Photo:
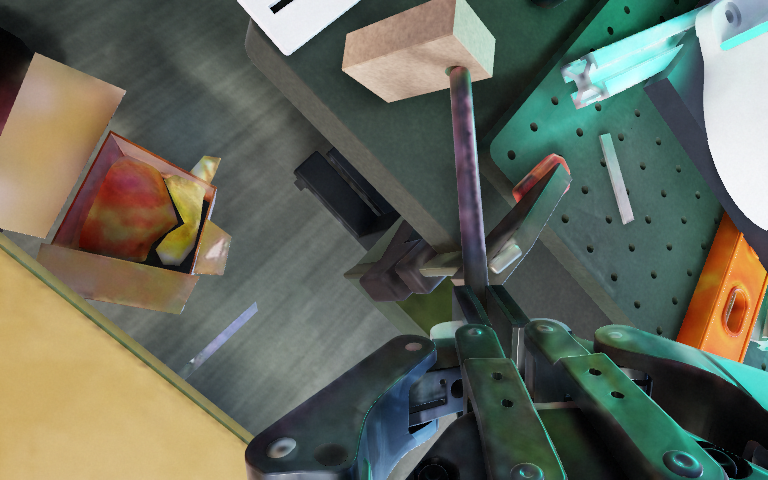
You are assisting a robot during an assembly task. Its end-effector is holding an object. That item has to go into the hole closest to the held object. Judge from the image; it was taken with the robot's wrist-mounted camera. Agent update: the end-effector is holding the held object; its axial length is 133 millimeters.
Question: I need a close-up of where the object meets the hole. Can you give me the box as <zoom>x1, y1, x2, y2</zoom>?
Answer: <zoom>420, 30, 540, 150</zoom>
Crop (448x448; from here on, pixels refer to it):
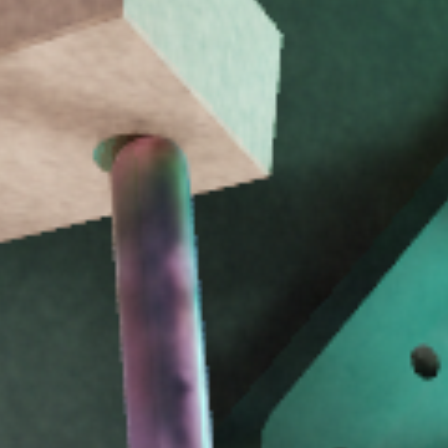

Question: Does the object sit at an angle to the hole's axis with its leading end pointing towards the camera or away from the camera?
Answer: away

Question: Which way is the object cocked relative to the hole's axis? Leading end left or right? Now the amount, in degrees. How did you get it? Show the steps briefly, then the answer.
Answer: Leading end at [147, 153]
30 mm back along its center line: [166, 386]
If it were straight, that would be at [124, 393]
The difference has a component of 40.8 px right
At about 8.82 px/mm, that's 40.8 / 8.82 = 4.6 mm
Its back end leans asin(4.6 / 30) = 9° that way, so its leading end points left
Answer: 9° left

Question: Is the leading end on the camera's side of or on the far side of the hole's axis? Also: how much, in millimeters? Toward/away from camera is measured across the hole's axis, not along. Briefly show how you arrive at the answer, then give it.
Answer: Leading end at [147, 153], hole at [135, 156]
Gap along the axis ≈ 2.3 mm
Pushed straight in, it lands at [149, 135]
Its miss has a component of 21.7 px towards the camera
Scale that way ≈ 4.54 px/mm
Offset = 21.7 / 4.54 = 4.8 mm
Answer: 4.8 mm to the camera's side

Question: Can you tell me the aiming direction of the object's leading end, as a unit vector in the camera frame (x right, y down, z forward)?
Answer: [-0.03, -0.97, 0.23]

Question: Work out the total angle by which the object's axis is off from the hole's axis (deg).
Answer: 10
